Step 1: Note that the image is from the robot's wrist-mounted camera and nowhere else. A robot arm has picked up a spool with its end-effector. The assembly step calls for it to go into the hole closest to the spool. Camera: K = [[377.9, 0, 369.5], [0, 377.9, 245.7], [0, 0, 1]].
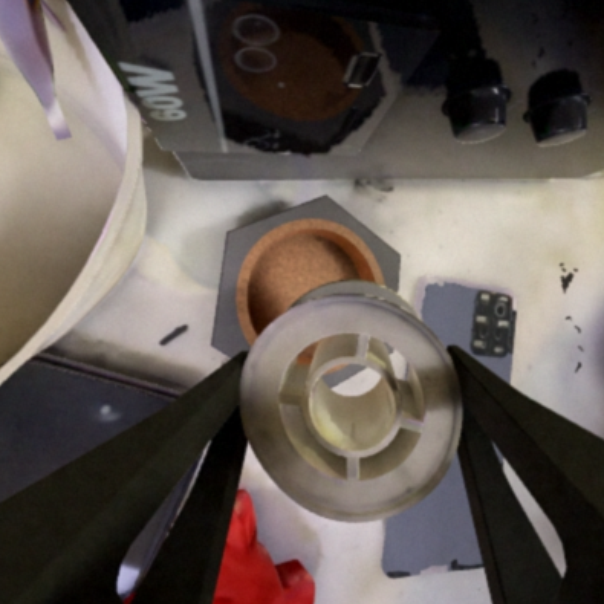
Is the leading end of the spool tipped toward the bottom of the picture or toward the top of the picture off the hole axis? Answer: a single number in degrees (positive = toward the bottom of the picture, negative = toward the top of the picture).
-5.1

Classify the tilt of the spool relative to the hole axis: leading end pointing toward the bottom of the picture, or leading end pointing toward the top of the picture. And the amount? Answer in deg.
5.1° up

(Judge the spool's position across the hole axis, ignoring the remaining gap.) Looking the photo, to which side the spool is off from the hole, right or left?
Right

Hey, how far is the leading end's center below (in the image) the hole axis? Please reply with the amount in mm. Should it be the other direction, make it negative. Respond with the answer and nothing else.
+22

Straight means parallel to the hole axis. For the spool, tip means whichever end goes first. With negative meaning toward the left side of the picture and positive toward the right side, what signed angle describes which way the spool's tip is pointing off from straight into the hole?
+18.7°

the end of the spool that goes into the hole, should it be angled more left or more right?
left
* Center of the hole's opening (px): (315, 295)
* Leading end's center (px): (352, 366)
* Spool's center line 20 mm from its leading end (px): (351, 387)
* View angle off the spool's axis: 17.0°

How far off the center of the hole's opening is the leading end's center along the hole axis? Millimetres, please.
Unclear when looking along the axis: about 25 to 43 mm. A side view would settle it.
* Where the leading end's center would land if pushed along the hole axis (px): (323, 347)
